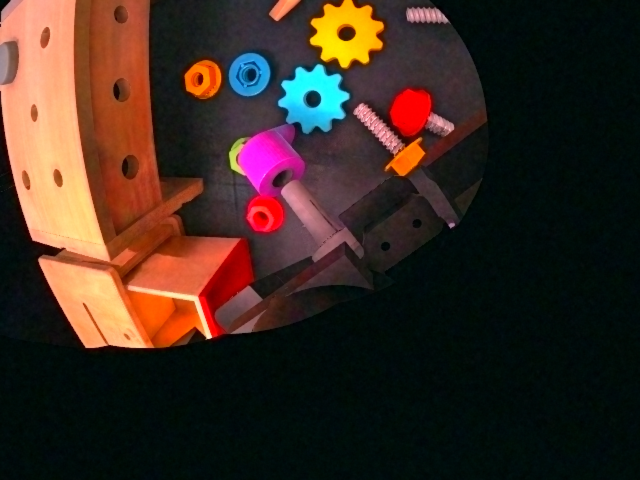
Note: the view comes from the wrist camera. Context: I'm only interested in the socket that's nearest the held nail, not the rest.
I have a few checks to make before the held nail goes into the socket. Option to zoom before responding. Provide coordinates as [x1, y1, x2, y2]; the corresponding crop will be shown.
[240, 130, 360, 250]
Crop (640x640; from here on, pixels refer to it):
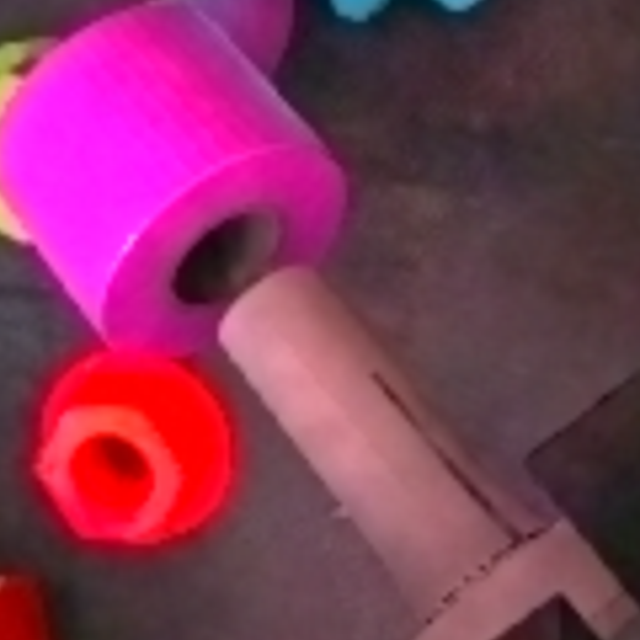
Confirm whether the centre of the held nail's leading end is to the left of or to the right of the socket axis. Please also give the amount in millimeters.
Right, 0.2 mm
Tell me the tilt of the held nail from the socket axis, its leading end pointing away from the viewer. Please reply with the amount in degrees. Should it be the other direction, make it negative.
-5
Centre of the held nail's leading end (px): [265, 304]
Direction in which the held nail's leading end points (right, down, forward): [-0.61, -0.77, 0.20]
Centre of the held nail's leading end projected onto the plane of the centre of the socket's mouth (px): [232, 263]
